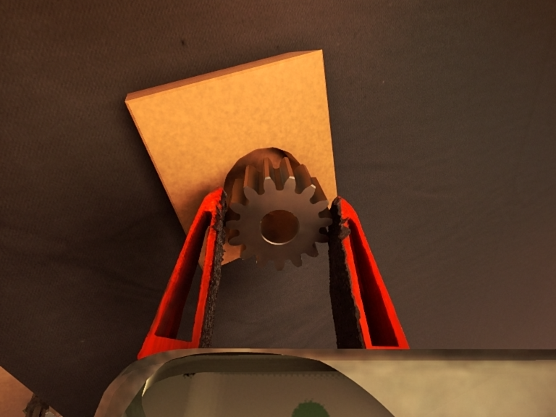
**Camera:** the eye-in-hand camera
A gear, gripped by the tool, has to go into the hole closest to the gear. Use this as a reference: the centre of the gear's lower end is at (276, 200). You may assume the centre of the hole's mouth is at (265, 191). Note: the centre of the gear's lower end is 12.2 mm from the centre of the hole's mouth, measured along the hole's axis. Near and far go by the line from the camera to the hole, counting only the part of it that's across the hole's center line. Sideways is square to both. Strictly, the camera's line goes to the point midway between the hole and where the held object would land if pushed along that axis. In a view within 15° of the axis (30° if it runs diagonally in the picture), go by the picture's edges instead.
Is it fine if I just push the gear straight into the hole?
No. Tilt the gear's tail end 15.2 degrees up in the image and 13.5 degrees away from the camera, pivoting on its leading end. Then push it straight in.
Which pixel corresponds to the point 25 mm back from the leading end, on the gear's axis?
(279, 227)
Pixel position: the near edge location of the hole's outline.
(236, 161)
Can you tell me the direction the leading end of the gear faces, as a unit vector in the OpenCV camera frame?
[-0.06, -0.44, 0.89]
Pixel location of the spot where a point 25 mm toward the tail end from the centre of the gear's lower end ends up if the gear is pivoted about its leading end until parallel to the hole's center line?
(301, 225)
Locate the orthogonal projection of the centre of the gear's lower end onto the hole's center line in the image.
(275, 200)
